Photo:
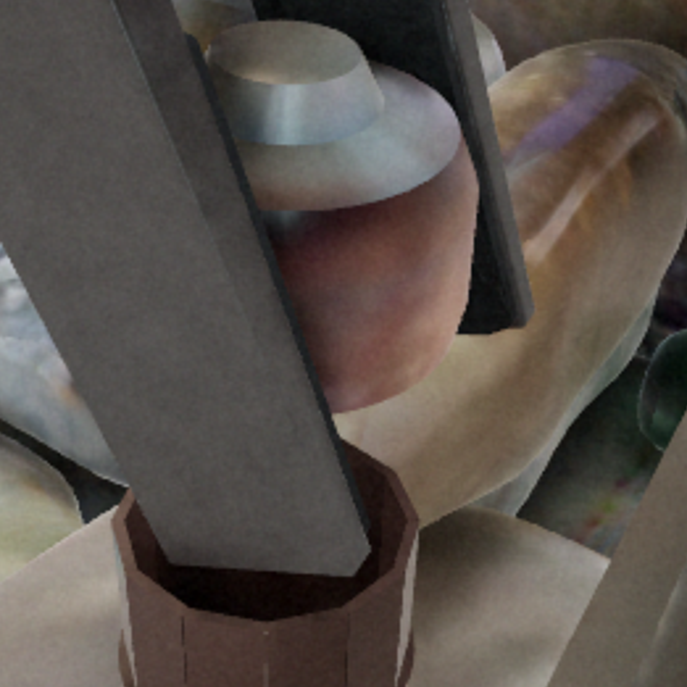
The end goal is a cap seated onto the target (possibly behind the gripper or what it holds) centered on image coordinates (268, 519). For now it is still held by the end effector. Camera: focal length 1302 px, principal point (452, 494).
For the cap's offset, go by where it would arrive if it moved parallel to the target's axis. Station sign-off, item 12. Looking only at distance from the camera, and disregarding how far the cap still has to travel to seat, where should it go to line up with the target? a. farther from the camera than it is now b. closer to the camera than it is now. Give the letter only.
b

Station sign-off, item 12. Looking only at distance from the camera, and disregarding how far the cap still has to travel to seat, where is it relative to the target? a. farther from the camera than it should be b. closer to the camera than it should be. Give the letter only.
a

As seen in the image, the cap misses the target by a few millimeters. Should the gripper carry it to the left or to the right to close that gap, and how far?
To the left, 2.2 mm

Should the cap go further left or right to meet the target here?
left

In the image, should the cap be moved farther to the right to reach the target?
No
